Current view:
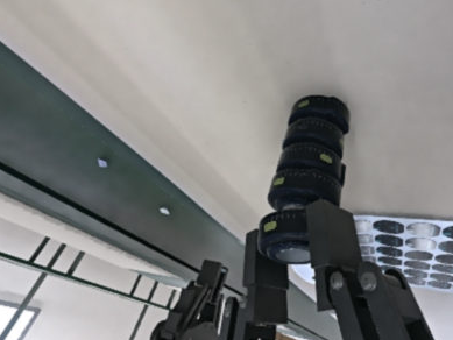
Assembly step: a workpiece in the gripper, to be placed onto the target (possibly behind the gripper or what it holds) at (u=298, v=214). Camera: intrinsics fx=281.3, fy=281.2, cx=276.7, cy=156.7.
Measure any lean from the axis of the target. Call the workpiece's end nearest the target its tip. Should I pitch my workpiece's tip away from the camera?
No.
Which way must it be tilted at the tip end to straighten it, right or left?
right
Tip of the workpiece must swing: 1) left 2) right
2
